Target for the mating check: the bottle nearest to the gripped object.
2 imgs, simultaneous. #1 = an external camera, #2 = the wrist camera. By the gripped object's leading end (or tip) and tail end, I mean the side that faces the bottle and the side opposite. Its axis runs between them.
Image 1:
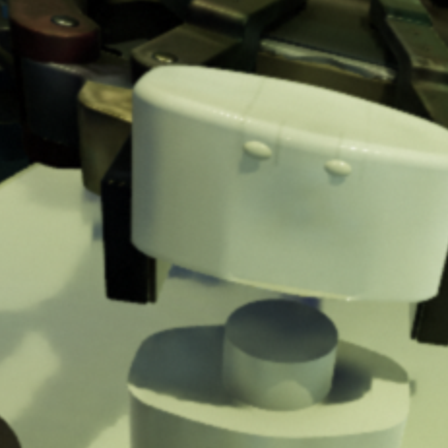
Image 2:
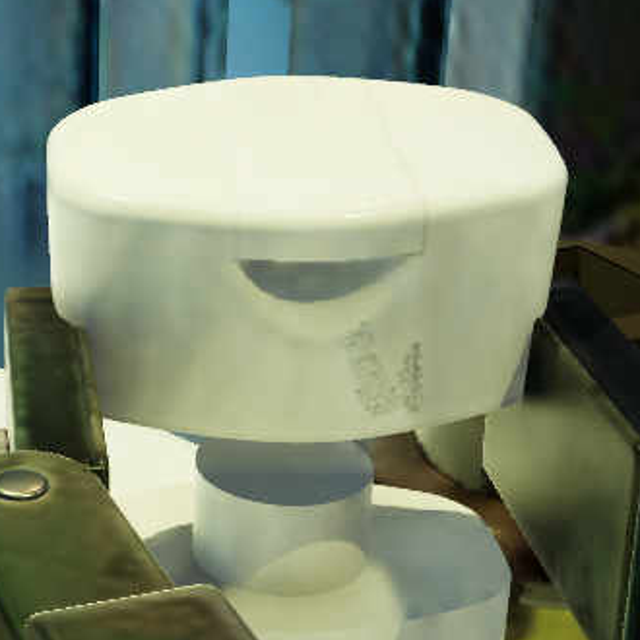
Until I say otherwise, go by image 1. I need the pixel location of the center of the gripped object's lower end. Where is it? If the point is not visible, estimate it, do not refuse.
(295, 254)
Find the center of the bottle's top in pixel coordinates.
(283, 329)
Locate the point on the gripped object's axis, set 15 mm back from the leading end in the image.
(307, 163)
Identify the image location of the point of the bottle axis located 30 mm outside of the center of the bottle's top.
(300, 165)
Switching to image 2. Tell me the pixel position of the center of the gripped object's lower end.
(288, 352)
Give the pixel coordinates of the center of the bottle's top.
(283, 459)
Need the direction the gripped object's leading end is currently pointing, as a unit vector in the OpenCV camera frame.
[0.03, 0.88, 0.48]
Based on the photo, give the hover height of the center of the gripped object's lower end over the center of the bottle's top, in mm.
13.3
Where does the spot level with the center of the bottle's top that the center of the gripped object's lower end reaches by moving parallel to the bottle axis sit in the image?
(282, 472)
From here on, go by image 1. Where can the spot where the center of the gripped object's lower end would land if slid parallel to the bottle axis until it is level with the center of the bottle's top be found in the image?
(288, 320)
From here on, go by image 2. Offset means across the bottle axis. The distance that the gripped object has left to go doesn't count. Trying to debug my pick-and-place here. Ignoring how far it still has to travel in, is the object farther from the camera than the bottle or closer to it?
Closer
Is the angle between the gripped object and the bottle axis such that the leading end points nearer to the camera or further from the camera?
Further
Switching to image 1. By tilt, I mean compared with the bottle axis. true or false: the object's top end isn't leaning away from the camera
false
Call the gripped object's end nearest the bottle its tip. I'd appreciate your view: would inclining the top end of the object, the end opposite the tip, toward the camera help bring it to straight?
Yes
